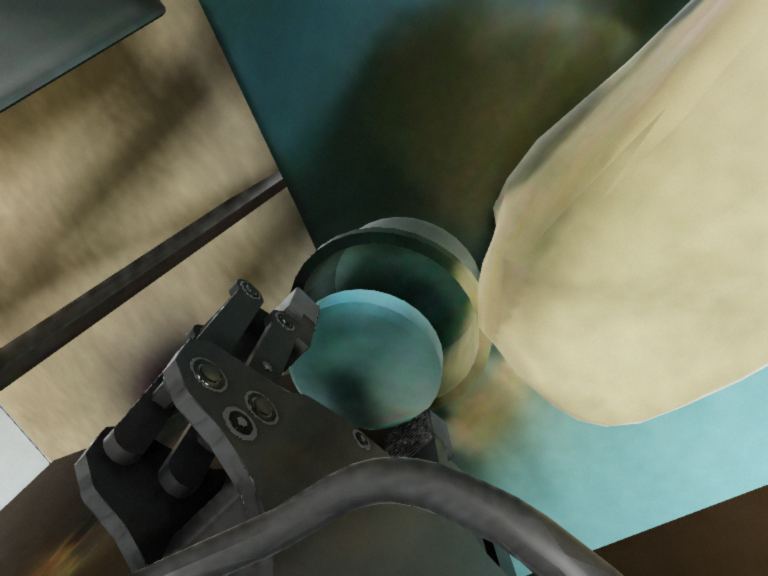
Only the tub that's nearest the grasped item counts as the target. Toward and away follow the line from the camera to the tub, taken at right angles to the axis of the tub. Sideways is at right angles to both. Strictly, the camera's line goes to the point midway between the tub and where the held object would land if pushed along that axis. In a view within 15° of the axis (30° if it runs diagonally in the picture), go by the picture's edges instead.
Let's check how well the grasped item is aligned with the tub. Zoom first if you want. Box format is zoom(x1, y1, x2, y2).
zoom(190, 80, 550, 440)
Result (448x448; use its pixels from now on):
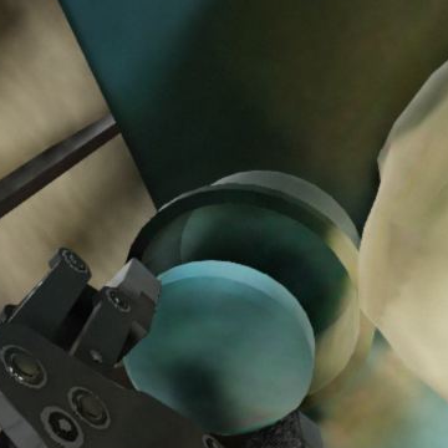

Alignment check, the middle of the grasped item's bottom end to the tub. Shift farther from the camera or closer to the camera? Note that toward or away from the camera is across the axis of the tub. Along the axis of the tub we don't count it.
farther

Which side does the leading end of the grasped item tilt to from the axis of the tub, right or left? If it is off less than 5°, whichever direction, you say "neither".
left

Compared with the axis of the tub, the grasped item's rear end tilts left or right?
right
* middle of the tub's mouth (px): (243, 310)
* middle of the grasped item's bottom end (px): (222, 337)
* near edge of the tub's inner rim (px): (291, 217)
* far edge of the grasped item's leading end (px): (191, 399)
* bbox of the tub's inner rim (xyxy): [136, 203, 359, 402]
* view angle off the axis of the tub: 35°
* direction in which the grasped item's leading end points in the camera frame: [0.16, -0.48, 0.86]
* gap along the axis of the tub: 28.5 mm
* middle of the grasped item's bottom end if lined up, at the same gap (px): (213, 369)
